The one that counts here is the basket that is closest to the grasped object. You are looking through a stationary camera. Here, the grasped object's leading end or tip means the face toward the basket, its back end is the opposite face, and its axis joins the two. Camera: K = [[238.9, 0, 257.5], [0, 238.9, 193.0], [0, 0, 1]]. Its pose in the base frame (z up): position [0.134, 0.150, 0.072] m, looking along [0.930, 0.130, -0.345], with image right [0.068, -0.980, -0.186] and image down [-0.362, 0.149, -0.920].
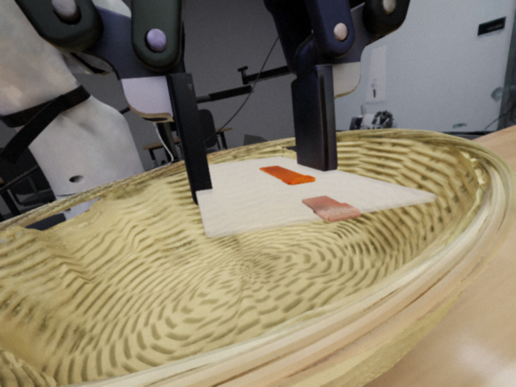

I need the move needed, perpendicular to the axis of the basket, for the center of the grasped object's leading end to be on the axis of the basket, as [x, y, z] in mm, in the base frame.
[20.7, 19.8, 0.0]

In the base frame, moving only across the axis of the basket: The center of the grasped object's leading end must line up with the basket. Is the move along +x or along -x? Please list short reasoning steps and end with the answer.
Move right ≈ -15.4 mm, along [0.19, -0.98, 0.00]
Move farther from the camera ≈ 24.1 mm, along [0.98, 0.19, 0.00]
x: -15.4 × 0.19 + 24.1 × 0.98 = 20.7 mm
Answer: +x

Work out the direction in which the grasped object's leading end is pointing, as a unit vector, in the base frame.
[-0.09, 0.10, -0.99]

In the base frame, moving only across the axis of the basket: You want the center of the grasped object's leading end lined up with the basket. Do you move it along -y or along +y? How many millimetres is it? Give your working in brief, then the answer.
Move right ≈ -15.4 mm, along [0.19, -0.98, 0.00]
Move farther from the camera ≈ 24.1 mm, along [0.98, 0.19, 0.00]
y: -15.4 × -0.98 + 24.1 × 0.19 = 19.7 mm
Answer: 19.7 mm +y

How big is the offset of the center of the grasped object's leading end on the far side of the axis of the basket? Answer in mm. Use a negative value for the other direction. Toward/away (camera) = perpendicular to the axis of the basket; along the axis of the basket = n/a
-24.1

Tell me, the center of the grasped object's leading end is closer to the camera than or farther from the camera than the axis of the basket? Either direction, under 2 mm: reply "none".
Closer

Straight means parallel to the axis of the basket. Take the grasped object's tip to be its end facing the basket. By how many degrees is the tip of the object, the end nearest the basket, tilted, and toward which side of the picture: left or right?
7° to the left

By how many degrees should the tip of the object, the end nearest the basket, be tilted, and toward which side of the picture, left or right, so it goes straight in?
7° to the right

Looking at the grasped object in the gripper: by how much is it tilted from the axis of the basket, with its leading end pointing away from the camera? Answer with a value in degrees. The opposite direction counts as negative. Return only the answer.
-4

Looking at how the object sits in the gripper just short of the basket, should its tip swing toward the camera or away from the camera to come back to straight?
Its tip should swing 4° away from the camera.

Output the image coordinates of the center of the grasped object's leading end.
(263,178)

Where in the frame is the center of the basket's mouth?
(226,185)

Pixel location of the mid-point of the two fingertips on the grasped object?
(264,187)

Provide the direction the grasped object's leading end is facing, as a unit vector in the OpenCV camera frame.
[0.08, 0.96, 0.27]

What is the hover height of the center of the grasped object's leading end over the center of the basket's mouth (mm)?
6.6

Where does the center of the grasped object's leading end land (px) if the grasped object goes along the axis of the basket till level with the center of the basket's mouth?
(267,195)
